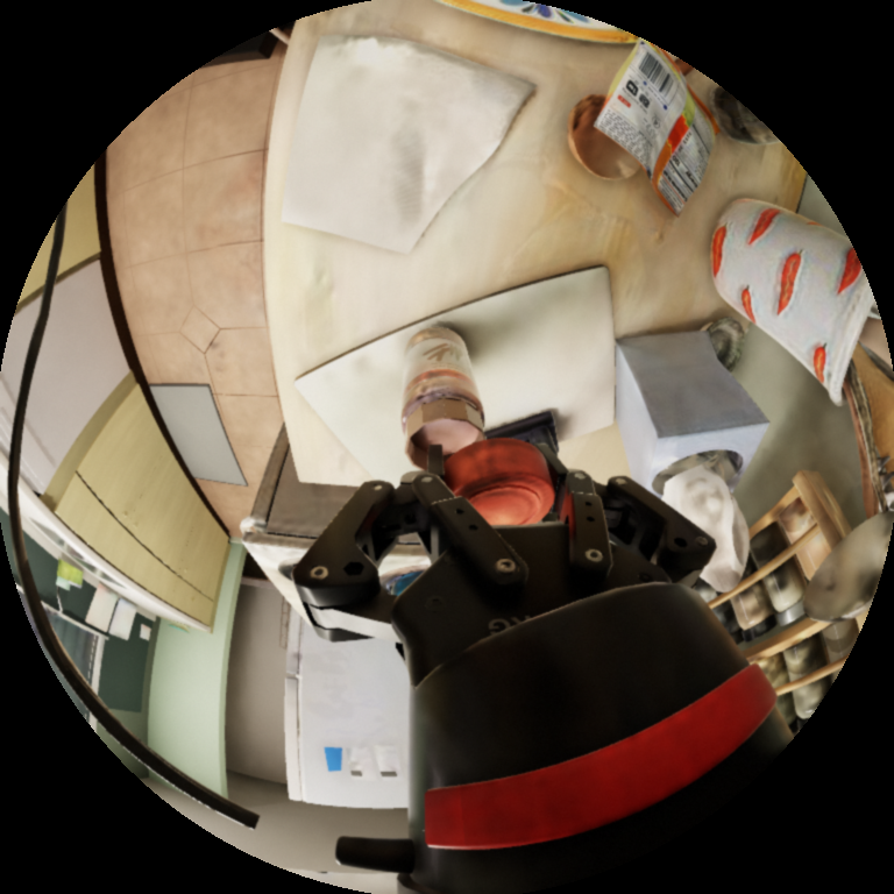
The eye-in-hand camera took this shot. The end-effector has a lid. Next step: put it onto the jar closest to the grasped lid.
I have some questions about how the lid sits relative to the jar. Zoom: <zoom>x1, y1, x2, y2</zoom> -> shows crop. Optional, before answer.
<zoom>350, 310, 600, 560</zoom>
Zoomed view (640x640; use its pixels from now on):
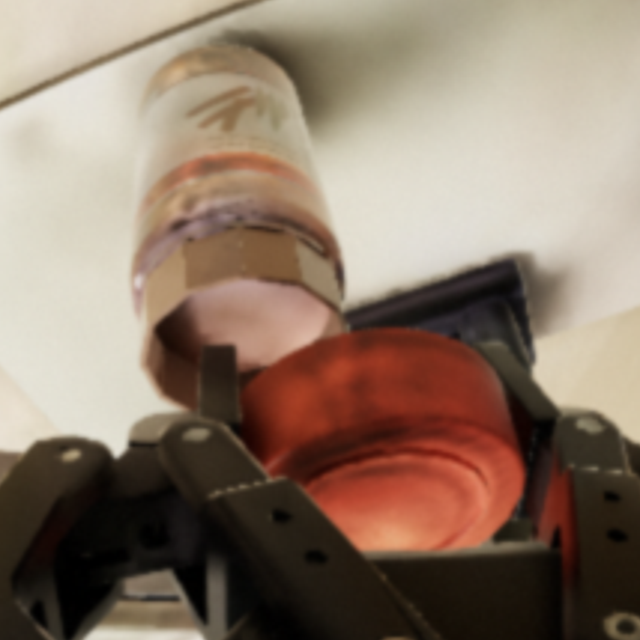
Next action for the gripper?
Move the lid 22 mm left and 6 mm farther from the camera. Then guide it straight on.
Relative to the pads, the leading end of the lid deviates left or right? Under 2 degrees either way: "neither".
neither
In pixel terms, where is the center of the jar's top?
(246,356)
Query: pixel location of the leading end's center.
(366,430)
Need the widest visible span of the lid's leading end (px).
282
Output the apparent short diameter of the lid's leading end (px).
176
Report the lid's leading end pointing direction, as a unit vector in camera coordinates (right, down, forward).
[-0.05, -0.70, 0.71]
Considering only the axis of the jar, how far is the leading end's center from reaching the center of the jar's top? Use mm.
31 mm
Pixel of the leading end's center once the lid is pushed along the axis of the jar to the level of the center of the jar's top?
(341,321)
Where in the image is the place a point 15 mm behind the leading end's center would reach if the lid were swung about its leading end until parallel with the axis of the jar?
(381,493)
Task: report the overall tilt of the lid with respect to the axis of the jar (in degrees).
2
